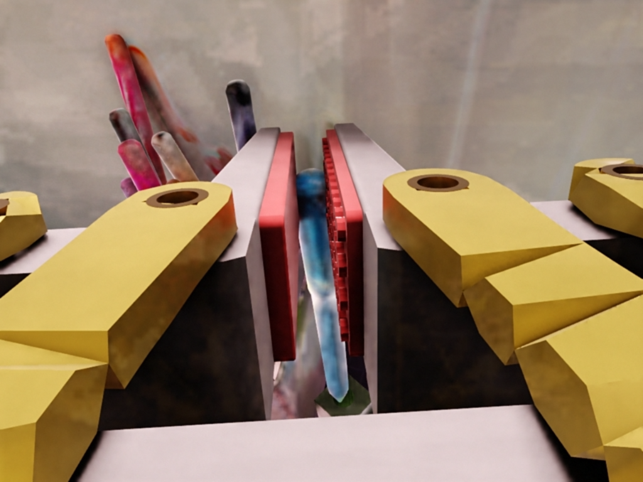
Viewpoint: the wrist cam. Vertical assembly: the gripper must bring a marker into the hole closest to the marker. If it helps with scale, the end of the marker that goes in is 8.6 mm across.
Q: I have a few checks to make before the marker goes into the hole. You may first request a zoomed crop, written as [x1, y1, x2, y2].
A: [290, 360, 390, 460]
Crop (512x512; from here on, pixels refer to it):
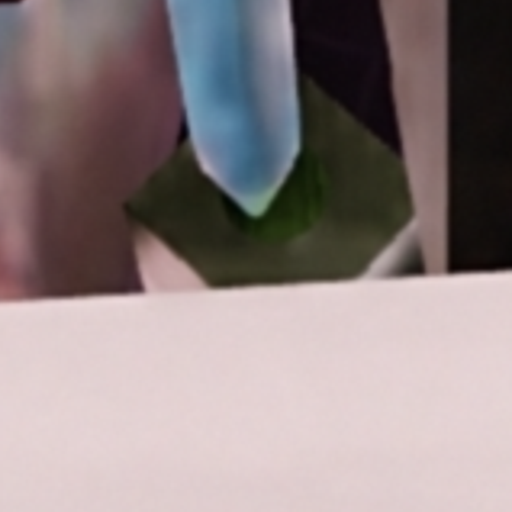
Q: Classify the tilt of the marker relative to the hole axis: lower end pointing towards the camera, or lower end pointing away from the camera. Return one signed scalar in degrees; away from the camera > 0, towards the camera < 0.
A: -1
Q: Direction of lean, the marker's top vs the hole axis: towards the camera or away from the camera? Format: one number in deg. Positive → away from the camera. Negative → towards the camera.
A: 1
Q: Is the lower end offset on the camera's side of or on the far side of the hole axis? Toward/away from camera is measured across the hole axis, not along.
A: camera's side
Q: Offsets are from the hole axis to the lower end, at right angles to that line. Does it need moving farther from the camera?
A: Yes.
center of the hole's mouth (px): (273, 187)
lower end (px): (255, 207)
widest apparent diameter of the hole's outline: 110 px
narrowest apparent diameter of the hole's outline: 106 px
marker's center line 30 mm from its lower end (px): (235, 53)
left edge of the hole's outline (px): (219, 195)
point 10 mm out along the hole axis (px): (267, 144)
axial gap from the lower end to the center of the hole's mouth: 7 mm
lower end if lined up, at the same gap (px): (269, 157)
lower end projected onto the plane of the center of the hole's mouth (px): (260, 236)
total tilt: 1 degree
